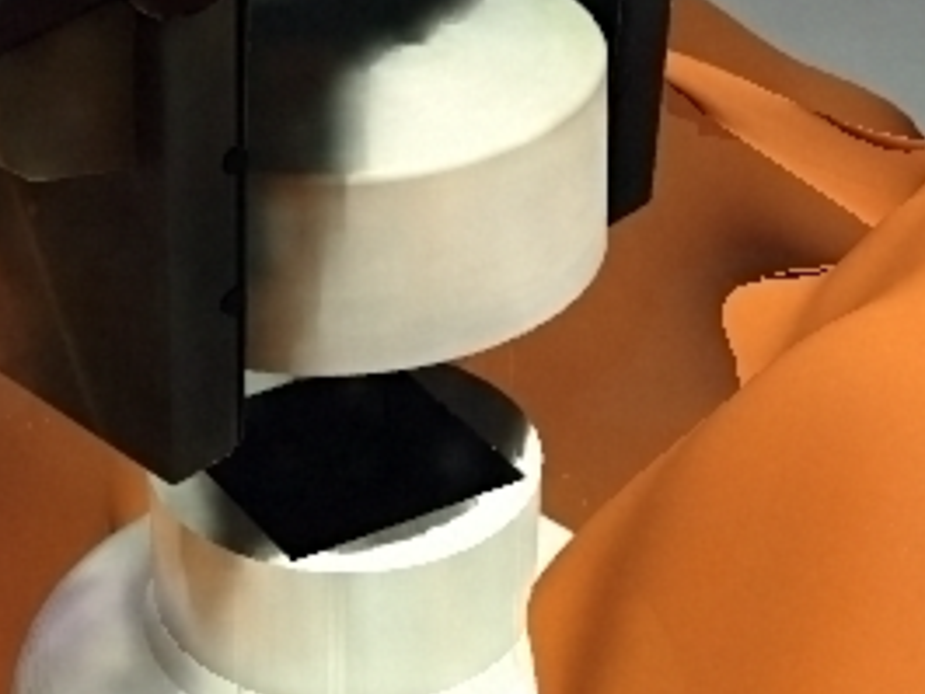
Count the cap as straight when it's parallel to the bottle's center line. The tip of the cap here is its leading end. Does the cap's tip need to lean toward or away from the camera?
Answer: It needs to lean away from the camera.
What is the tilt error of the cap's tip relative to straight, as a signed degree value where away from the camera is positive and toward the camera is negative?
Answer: -2°
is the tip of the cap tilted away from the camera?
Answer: no
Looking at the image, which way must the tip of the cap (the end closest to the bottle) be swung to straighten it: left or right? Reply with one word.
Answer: left
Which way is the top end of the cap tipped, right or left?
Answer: It's tipped left.
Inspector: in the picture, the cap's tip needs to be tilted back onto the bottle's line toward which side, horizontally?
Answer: Left
